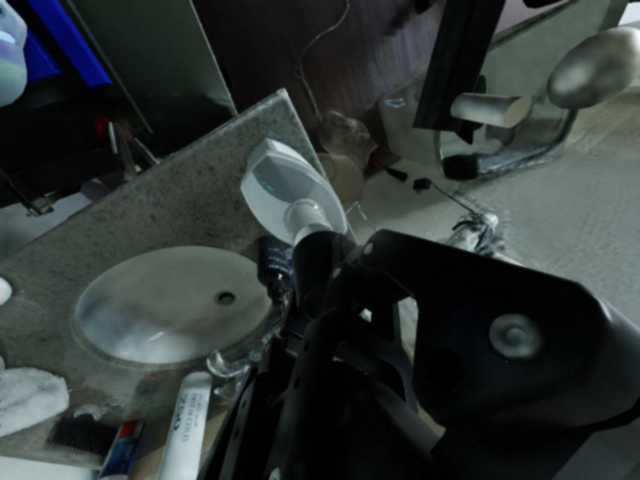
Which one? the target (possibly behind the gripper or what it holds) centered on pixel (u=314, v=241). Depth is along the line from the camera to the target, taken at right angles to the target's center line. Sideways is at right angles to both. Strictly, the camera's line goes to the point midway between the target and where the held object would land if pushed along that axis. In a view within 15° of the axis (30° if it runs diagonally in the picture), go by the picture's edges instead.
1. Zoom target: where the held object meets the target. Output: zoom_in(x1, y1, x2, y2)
zoom_in(240, 180, 370, 310)
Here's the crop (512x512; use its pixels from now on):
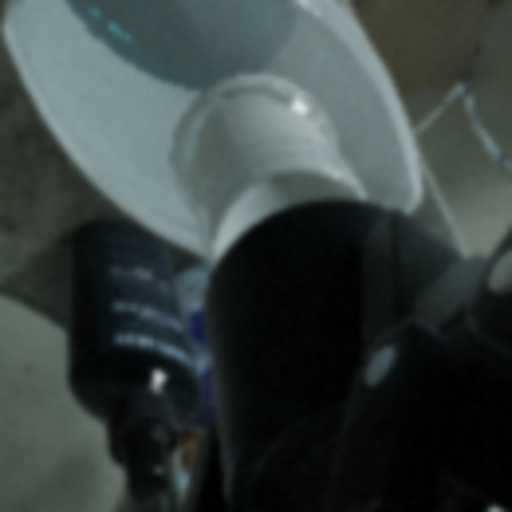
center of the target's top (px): x=292, y=241
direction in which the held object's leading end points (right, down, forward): [-0.17, -0.57, 0.80]
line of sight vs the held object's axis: 41°
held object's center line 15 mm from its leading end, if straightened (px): x=347, y=350
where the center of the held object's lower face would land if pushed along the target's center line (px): x=282, y=213
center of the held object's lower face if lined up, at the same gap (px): x=333, y=328

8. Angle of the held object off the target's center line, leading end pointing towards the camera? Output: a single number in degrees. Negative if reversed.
3

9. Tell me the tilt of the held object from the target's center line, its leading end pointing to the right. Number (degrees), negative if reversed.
6

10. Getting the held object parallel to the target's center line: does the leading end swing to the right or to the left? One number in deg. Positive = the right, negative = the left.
-6

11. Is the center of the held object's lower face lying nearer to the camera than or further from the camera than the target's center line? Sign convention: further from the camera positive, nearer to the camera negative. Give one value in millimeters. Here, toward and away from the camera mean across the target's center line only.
-7.2
